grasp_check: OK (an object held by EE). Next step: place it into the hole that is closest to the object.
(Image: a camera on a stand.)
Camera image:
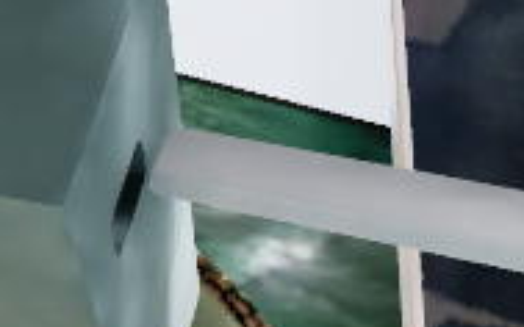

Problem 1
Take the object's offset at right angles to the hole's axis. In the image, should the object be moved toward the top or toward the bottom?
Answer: Bottom

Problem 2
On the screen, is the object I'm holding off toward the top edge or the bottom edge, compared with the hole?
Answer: top

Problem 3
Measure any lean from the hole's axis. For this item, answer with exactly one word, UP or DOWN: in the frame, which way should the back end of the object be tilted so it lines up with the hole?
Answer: UP

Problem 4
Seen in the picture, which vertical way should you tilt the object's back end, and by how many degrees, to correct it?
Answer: Up, 3.2°
